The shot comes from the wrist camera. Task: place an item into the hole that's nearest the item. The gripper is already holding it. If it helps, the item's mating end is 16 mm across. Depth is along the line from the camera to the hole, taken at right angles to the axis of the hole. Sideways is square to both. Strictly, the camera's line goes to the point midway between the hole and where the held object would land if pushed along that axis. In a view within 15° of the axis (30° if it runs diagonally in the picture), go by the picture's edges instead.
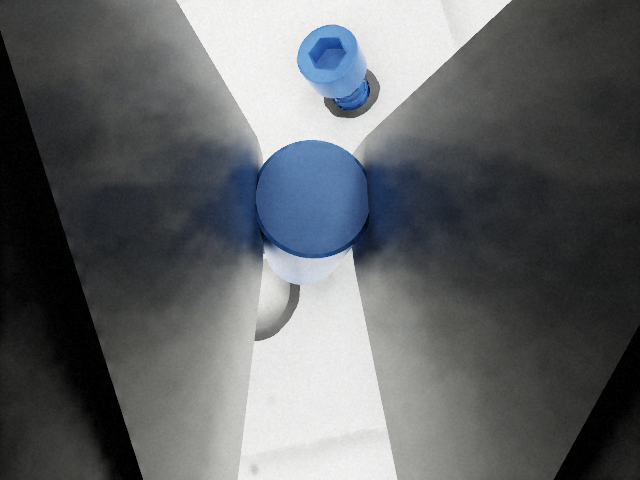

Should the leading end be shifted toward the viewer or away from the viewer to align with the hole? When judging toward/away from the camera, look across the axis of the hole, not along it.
away
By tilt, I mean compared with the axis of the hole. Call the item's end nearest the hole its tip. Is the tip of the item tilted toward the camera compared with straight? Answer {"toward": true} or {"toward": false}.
{"toward": false}
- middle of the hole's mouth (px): [253, 290]
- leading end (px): [303, 246]
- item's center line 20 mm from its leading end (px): [306, 232]
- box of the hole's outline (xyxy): [218, 252, 289, 330]
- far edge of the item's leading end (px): [268, 230]
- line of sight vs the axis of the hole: 24°
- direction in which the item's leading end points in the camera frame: [-0.05, 0.14, 0.99]
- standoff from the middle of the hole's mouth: 5.6 mm
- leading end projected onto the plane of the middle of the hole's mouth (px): [311, 251]
